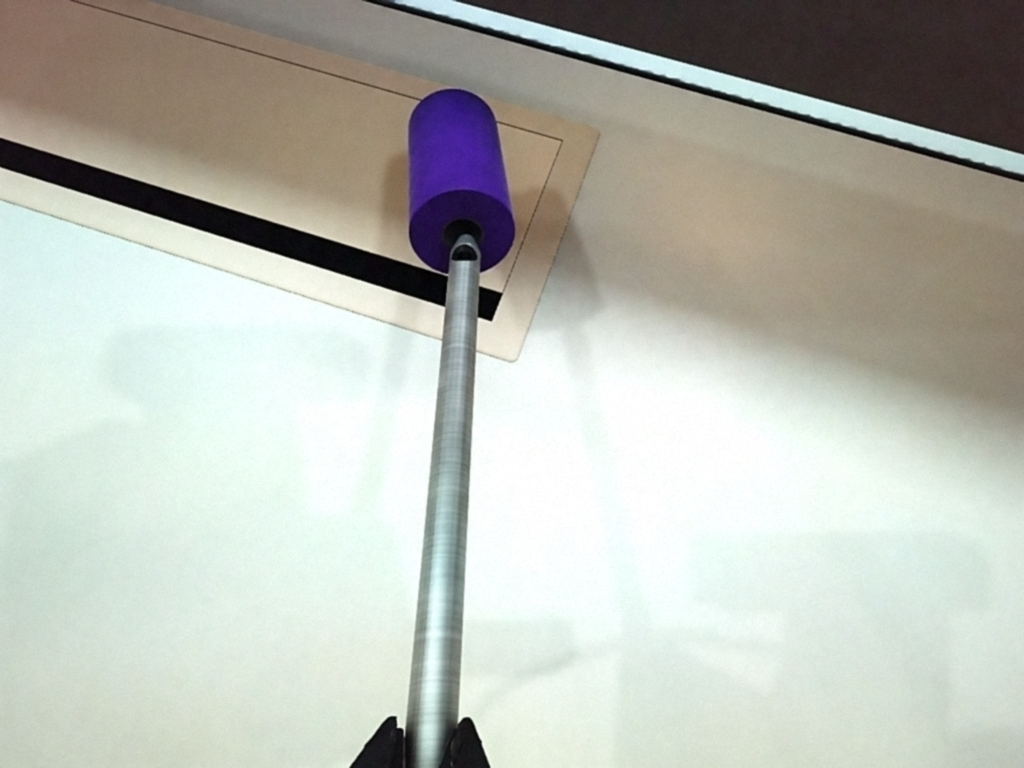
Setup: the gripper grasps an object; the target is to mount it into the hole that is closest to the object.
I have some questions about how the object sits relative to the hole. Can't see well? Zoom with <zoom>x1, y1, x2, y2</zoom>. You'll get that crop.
<zoom>390, 170, 550, 330</zoom>
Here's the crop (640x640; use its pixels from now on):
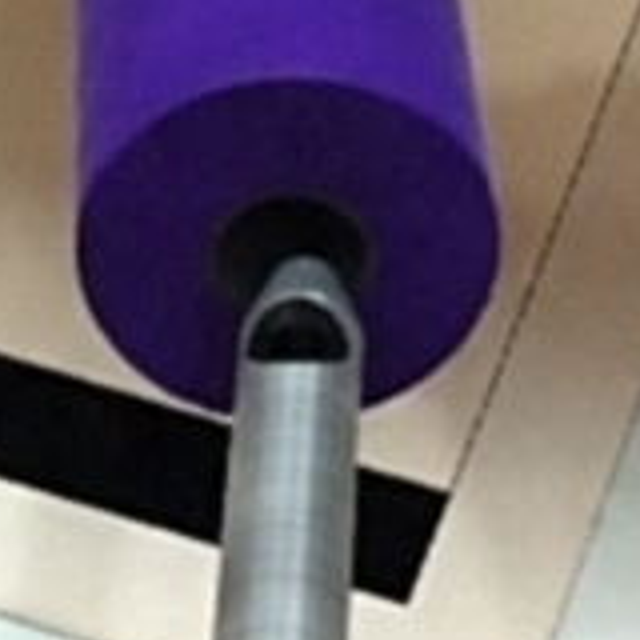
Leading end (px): [305, 282]
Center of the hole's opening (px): [290, 260]
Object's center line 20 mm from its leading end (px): [291, 482]
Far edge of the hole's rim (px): [296, 322]
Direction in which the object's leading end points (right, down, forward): [0.00, -0.76, 0.65]
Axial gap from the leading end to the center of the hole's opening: 5.4 mm
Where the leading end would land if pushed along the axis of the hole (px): [301, 233]
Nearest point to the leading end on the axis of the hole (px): [295, 309]
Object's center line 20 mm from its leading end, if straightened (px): [325, 479]
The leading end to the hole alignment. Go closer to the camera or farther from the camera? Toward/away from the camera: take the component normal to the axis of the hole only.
Farther
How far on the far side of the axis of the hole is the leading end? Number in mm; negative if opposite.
-2.2
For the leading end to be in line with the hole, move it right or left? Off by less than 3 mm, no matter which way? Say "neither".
neither
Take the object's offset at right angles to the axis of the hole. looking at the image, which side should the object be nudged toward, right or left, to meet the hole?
left
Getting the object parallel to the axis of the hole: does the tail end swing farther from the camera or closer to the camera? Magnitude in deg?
0°
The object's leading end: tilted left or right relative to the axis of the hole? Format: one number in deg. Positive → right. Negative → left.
6
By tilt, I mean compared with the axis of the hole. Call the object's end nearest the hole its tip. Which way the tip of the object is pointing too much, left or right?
It points too much to the right.
